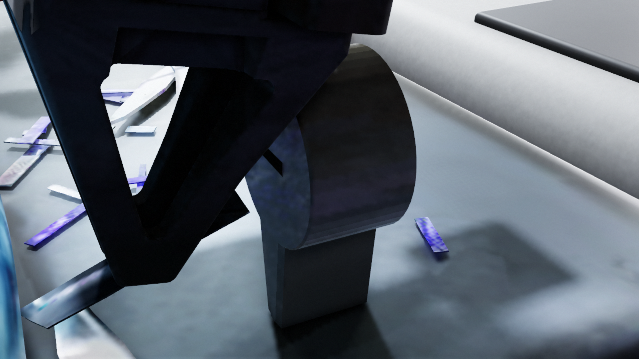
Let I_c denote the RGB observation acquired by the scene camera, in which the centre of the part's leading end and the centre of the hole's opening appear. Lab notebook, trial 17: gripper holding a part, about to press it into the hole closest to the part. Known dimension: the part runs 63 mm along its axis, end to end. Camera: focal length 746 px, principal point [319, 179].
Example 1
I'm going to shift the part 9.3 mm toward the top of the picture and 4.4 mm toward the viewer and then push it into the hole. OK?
Not yet. Tilt the part's rear end 17 degrees toward the top of the picture and 11 degrees toward the viewer, pivoting on its leading end. Then make that move, and push it straight in.
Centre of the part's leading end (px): [241, 198]
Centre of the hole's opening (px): [269, 156]
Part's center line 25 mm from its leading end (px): [156, 247]
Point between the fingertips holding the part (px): [137, 267]
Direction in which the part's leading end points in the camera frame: [0.85, -0.50, 0.20]
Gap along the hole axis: 8.7 mm
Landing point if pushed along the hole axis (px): [271, 191]
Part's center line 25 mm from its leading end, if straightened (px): [147, 219]
